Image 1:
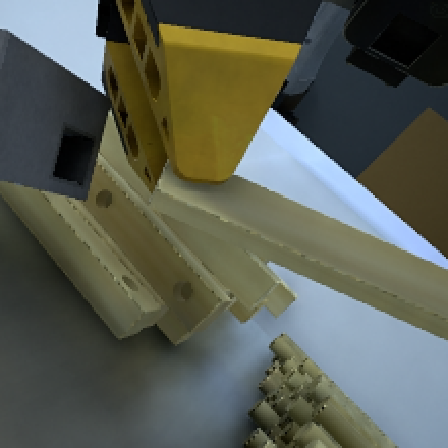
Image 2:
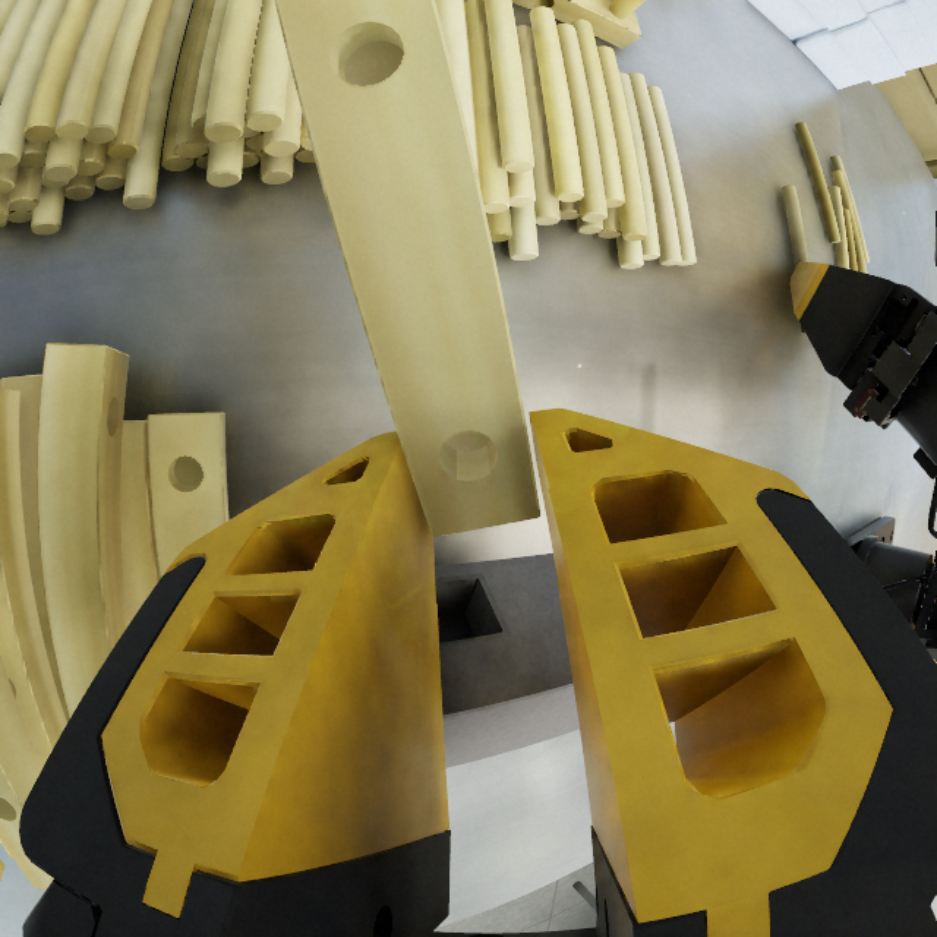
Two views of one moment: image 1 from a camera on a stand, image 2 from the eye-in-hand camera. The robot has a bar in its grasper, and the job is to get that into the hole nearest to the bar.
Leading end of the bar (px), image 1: (160, 177)
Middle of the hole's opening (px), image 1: (74, 157)
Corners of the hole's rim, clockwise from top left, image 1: (65, 126), (94, 140), (82, 185), (52, 176)
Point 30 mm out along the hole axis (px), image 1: (163, 176)
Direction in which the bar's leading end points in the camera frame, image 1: [-0.91, -0.41, 0.02]
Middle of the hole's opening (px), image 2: (450, 609)
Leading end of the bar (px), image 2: (484, 502)
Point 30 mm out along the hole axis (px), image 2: (489, 499)
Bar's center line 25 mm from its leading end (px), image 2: (449, 362)
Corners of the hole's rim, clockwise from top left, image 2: (397, 586), (478, 577), (503, 632), (417, 646)
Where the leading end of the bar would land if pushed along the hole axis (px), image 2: (447, 607)
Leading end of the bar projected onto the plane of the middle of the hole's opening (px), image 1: (74, 159)

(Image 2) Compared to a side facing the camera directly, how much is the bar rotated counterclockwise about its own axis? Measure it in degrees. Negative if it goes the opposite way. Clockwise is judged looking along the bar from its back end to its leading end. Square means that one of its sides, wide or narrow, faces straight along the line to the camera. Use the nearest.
-5.0

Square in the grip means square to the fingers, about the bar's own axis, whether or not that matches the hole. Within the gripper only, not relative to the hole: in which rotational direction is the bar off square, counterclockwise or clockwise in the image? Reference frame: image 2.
Counterclockwise

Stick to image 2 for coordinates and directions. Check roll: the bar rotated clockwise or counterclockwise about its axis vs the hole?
Clockwise

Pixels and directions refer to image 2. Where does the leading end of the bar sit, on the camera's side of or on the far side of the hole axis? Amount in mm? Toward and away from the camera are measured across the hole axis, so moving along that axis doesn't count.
0.2 mm to the far side

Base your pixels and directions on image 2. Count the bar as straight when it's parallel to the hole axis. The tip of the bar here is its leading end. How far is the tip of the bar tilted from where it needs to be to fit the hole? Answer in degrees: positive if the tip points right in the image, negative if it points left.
+25.4°

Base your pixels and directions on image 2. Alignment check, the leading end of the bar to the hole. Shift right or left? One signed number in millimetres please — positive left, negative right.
-0.6

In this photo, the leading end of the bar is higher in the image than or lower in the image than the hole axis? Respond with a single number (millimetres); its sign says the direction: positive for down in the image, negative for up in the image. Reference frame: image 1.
0.6
